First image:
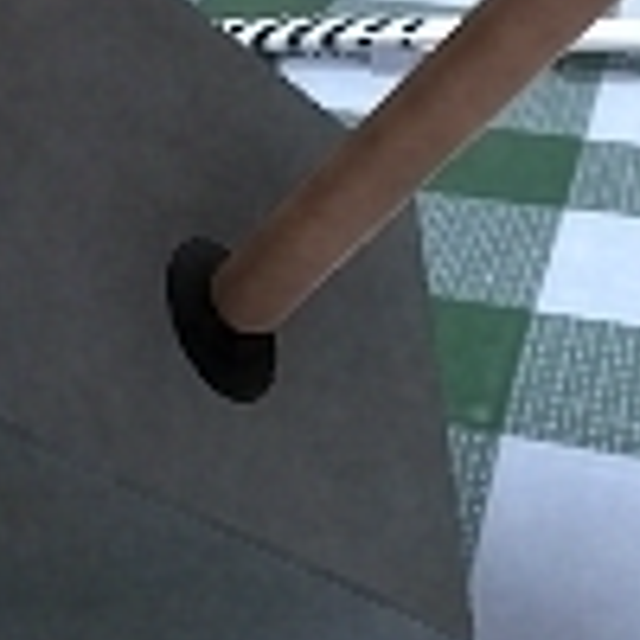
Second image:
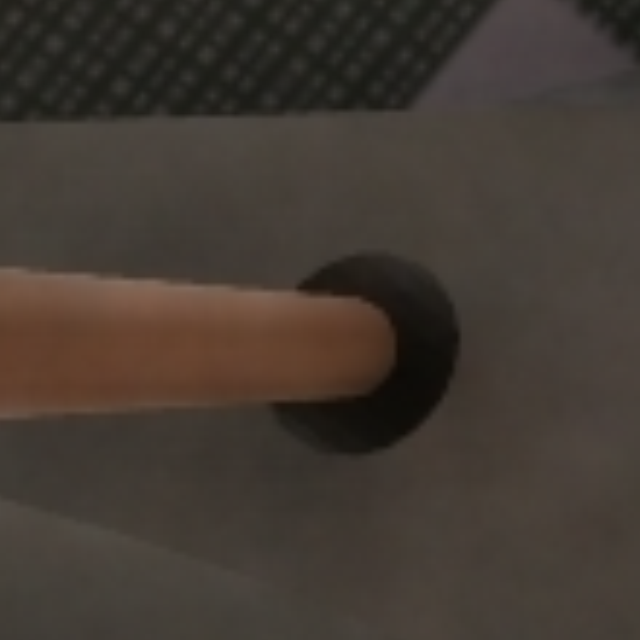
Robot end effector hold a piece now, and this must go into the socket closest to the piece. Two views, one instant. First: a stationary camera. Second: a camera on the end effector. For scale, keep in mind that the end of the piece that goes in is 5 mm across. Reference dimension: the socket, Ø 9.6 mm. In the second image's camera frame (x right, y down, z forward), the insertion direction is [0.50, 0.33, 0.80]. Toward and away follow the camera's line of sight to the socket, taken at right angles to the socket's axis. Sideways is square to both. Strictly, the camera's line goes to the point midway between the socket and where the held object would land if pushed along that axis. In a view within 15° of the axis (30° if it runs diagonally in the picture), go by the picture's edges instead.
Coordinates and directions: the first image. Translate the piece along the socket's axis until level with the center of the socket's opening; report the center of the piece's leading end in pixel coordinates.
(220, 317)
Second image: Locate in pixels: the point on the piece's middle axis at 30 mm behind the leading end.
(80, 344)
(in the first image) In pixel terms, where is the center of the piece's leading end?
(231, 312)
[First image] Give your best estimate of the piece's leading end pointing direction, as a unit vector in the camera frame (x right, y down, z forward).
[-0.68, 0.70, 0.22]
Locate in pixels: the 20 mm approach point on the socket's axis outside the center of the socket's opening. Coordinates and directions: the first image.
(532, 174)
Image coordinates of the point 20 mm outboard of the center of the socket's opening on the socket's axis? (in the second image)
(154, 198)
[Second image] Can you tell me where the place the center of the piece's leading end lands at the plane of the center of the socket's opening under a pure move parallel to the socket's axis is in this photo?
(364, 353)
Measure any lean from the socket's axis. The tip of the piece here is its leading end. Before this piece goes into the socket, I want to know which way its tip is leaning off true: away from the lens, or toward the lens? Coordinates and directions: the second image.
Away from the lens
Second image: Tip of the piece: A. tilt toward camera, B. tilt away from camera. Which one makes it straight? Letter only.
A
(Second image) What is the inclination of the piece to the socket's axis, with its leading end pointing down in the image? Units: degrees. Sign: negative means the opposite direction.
-12
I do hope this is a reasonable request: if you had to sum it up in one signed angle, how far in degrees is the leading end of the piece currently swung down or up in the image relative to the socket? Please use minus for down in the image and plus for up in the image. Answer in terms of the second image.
+12°
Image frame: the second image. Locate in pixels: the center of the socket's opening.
(359, 353)
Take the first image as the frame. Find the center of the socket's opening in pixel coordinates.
(223, 318)
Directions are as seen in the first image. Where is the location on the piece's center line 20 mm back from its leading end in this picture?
(486, 61)
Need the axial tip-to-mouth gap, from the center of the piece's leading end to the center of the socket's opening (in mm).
0.8 mm
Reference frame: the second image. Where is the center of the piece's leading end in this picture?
(357, 347)
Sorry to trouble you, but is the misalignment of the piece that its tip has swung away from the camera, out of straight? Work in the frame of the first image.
No
